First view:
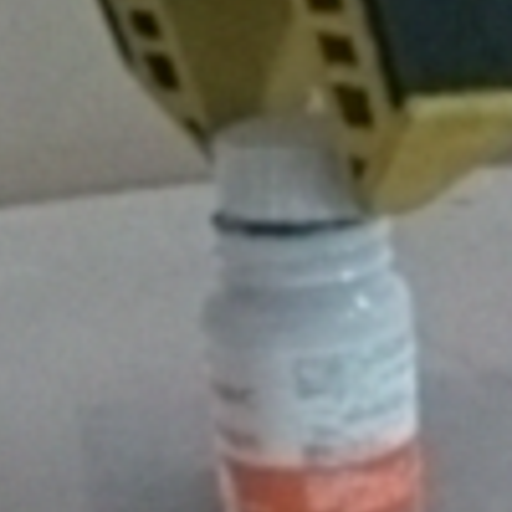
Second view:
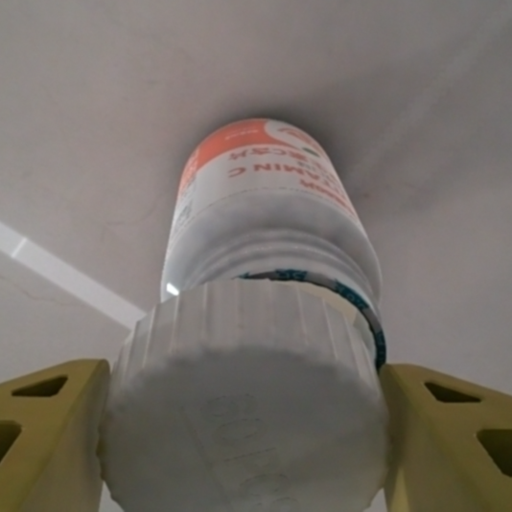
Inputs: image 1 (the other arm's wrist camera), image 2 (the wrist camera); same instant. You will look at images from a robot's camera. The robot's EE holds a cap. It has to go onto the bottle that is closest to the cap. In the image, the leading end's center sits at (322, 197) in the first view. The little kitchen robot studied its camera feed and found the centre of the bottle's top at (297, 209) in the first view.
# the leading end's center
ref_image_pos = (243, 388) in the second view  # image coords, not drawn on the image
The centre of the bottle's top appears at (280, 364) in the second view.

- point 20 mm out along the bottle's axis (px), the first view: (290, 119)
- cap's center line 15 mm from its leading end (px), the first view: (319, 128)
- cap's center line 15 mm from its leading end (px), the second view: (245, 462)
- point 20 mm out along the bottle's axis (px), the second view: (293, 459)
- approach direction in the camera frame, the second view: [-0.02, -0.40, 0.92]
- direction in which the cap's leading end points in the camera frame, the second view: [-0.02, -0.42, 0.91]
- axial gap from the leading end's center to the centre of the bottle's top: 3.3 mm
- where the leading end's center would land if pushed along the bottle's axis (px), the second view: (243, 374)
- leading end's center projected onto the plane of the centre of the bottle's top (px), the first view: (323, 212)

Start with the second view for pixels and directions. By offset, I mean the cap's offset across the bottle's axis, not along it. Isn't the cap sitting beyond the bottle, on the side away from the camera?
Yes

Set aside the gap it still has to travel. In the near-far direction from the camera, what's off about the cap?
It's too far from the camera.
